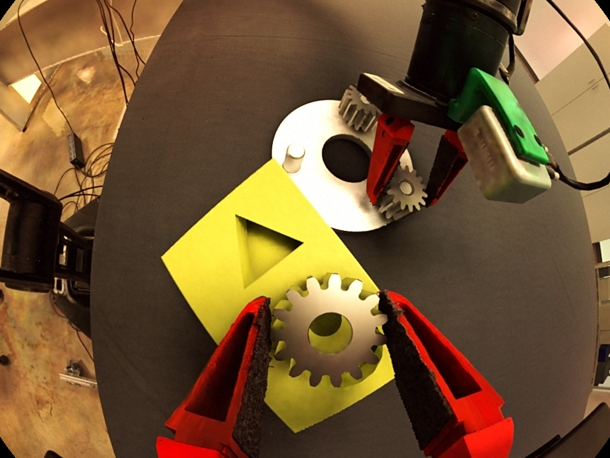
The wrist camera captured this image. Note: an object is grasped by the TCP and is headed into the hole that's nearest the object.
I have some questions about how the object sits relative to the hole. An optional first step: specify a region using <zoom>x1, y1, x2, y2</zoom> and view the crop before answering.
<zoom>210, 160, 490, 440</zoom>
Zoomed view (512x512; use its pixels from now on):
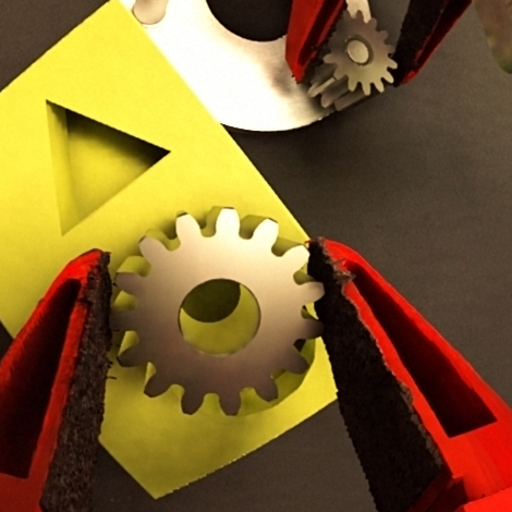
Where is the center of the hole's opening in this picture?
x=234, y=348
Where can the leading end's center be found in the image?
x=209, y=292
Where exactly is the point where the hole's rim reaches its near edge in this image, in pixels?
x=240, y=269
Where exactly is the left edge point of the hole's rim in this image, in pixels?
x=152, y=341
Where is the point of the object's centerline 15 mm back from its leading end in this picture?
x=214, y=306
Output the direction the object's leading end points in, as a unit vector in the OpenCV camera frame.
[0.00, 0.16, 0.99]
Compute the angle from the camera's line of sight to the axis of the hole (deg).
22.7
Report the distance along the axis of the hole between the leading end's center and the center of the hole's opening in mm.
7.1 mm
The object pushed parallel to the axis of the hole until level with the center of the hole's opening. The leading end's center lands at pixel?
x=210, y=285
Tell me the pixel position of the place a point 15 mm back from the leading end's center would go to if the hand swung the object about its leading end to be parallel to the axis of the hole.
x=205, y=312
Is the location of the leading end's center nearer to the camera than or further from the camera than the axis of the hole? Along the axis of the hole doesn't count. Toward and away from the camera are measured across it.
nearer
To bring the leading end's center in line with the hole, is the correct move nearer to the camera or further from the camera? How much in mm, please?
17.2 mm further
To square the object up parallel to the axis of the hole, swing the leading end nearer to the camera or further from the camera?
nearer
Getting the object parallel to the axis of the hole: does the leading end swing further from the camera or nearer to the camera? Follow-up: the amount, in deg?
5.1 degrees nearer
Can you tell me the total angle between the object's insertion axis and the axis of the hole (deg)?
8.8
